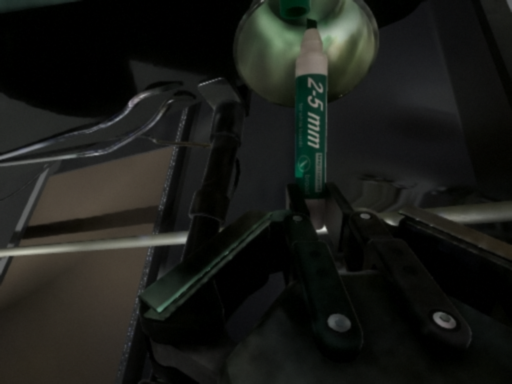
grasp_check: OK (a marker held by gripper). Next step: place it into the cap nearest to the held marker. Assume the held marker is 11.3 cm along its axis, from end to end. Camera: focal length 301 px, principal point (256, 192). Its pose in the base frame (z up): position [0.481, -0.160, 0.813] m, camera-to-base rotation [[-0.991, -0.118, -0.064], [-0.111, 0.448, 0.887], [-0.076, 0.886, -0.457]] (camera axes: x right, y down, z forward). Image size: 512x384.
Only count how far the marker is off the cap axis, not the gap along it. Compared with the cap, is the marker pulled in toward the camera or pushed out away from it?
Pulled in

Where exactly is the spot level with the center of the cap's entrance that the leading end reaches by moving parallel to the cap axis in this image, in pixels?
(310, 7)

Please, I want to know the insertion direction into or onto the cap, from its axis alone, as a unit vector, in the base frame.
[0.18, -0.53, -0.82]

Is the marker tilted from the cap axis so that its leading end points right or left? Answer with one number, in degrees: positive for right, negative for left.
3.0

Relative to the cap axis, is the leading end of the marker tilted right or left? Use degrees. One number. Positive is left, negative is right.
-3.0

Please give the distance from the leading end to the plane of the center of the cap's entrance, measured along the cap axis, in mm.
5.5 mm

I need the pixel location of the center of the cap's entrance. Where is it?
(295, 12)

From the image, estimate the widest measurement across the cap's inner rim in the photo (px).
23 px

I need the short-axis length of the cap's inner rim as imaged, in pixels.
11 px

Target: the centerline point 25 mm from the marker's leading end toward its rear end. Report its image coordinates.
(310, 67)

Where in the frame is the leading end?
(310, 18)

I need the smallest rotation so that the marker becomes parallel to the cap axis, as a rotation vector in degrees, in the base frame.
[0, -3, 2]

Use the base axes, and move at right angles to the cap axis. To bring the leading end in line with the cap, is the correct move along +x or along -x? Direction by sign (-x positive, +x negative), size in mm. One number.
-7.0

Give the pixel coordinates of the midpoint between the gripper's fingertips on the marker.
(309, 197)

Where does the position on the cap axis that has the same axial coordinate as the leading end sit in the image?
(295, 22)
